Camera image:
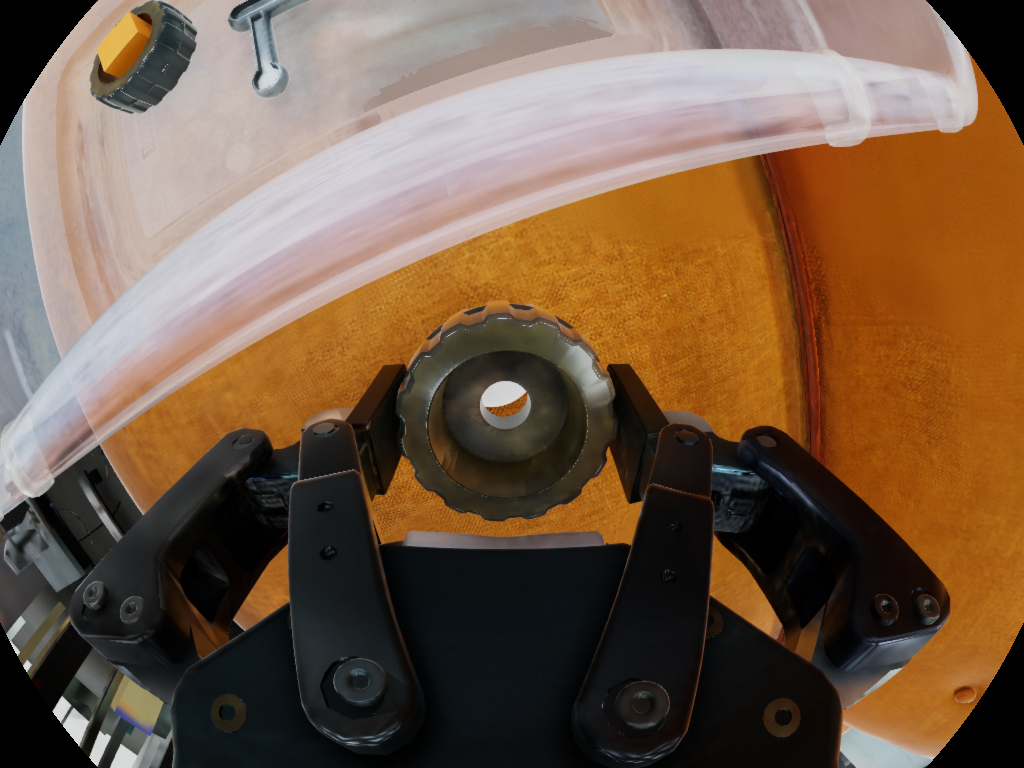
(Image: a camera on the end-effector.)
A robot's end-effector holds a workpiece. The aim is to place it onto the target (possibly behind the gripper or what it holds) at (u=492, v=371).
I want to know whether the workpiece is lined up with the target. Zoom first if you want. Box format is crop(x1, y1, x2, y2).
crop(380, 230, 660, 510)
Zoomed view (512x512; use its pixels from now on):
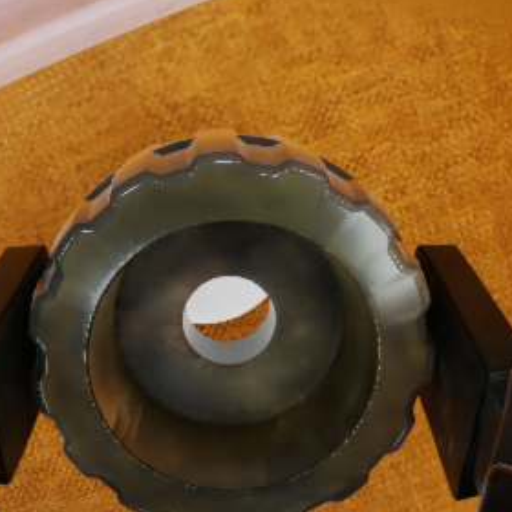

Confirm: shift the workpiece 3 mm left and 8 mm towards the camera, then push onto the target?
No. Tilt the workpiece's rear end 3.3° away from the camera, pivoting on its leading end. Then make that move, and guide it straight on.

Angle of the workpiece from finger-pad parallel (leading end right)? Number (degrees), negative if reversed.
-2.6

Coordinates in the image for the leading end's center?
(227, 300)

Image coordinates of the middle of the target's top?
(205, 258)

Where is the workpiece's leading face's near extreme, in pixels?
(202, 129)

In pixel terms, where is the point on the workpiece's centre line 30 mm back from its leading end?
(233, 361)

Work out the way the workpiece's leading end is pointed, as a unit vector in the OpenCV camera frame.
[-0.05, -0.26, 0.96]

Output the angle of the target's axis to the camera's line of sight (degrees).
16.5°

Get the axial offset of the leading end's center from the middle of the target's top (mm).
3 mm

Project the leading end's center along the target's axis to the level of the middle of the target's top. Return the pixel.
(226, 295)
